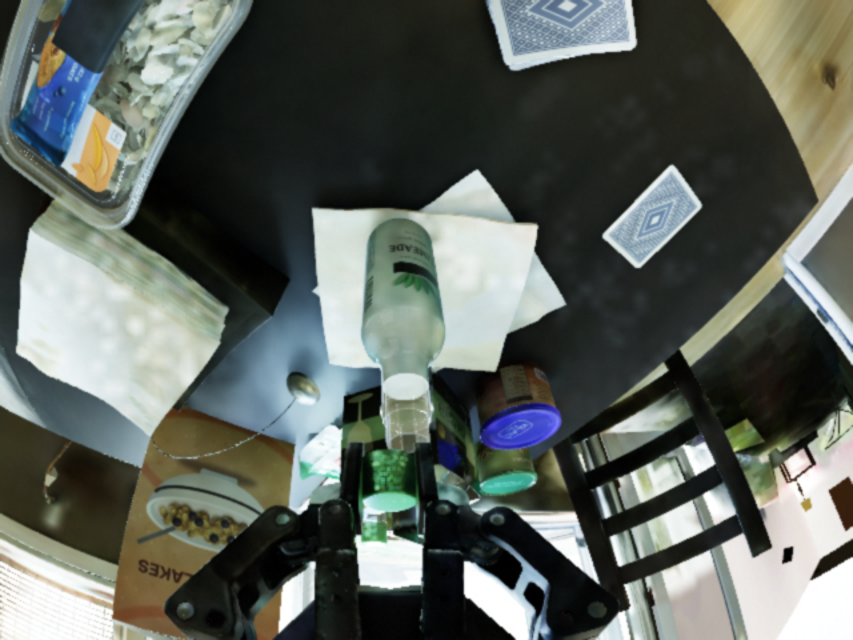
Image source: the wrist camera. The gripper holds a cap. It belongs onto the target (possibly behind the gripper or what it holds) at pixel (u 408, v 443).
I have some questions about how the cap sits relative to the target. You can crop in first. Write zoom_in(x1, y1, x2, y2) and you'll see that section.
zoom_in(280, 380, 450, 550)
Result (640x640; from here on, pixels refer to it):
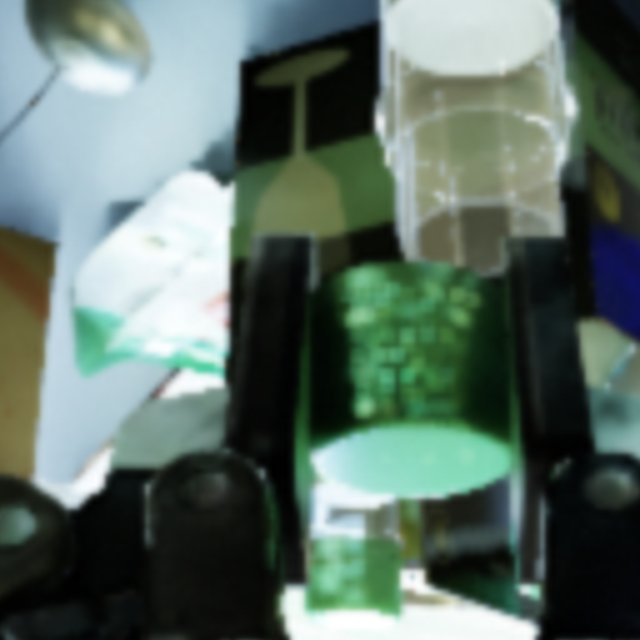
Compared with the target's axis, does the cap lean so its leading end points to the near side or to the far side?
far side
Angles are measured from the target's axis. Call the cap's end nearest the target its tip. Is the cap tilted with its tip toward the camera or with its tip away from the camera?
It's tilted 4° with its tip away from the camera.
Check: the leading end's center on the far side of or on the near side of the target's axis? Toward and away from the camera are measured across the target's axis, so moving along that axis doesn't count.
far side
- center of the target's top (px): (483, 239)
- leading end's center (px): (406, 312)
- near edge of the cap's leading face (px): (401, 258)
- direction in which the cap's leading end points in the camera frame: [-0.08, -0.65, 0.76]
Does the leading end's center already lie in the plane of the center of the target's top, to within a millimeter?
no
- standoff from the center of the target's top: 7.7 mm
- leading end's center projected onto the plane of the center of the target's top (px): (405, 255)
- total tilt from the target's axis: 4°
